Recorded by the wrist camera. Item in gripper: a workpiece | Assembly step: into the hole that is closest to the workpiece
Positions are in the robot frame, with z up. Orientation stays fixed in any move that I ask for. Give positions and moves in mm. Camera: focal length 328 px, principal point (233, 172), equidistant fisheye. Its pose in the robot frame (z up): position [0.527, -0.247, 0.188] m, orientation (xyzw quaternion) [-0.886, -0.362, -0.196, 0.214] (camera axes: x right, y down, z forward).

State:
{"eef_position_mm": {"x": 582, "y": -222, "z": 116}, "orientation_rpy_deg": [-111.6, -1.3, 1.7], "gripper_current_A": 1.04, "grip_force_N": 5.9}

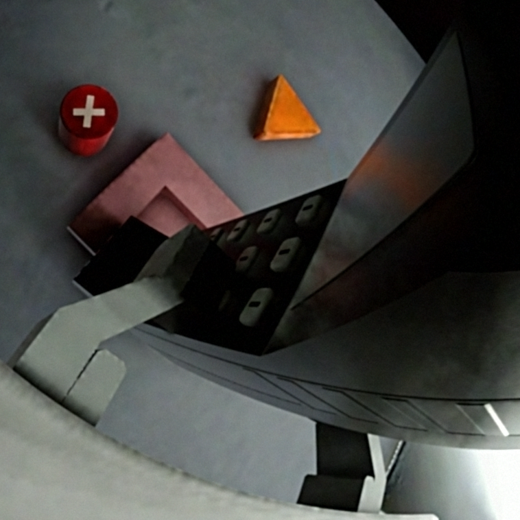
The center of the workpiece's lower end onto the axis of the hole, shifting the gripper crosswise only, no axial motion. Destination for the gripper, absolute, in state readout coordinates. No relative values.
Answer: {"x": 585, "y": -191, "z": 116}

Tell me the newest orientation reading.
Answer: [-111.6, -1.3, 1.7]
